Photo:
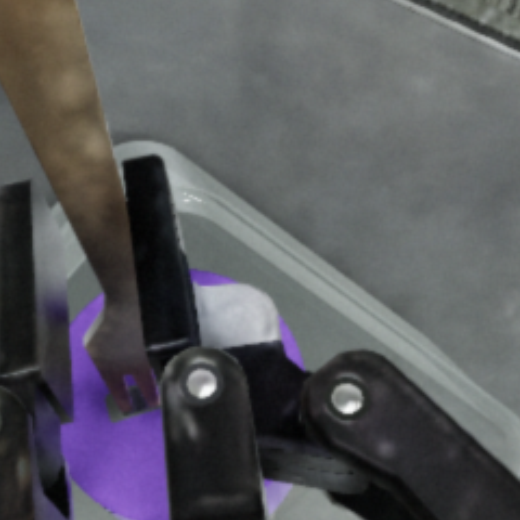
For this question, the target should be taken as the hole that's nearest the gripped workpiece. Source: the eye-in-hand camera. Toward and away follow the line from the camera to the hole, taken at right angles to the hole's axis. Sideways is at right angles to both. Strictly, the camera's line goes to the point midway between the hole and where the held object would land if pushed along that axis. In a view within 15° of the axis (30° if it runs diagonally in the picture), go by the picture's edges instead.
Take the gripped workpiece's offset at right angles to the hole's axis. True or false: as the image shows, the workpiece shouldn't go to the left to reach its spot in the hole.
True

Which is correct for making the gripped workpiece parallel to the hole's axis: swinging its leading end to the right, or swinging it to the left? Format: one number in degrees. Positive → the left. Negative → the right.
-2.0

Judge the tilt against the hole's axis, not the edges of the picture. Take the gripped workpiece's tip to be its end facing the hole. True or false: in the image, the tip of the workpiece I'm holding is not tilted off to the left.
False

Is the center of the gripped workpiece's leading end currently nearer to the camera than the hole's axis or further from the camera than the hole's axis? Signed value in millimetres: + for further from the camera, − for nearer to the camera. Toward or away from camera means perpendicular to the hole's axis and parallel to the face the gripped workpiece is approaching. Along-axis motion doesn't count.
-3.4

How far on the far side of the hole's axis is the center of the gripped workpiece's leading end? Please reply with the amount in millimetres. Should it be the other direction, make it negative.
-3.4

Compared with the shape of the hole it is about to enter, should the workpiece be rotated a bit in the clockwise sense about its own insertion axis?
No

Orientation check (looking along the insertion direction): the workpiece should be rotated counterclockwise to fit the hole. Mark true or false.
True

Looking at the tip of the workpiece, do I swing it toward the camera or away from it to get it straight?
Away

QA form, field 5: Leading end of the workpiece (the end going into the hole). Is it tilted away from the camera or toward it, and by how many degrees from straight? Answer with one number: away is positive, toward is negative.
-4.2°
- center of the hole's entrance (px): (172, 388)
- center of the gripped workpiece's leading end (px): (167, 399)
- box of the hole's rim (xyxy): [116, 360, 229, 416]
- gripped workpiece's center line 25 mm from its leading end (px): (153, 361)
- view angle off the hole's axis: 17.5°
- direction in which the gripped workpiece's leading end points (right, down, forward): [0.16, 0.50, 0.85]
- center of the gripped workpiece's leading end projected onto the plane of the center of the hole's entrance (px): (170, 403)
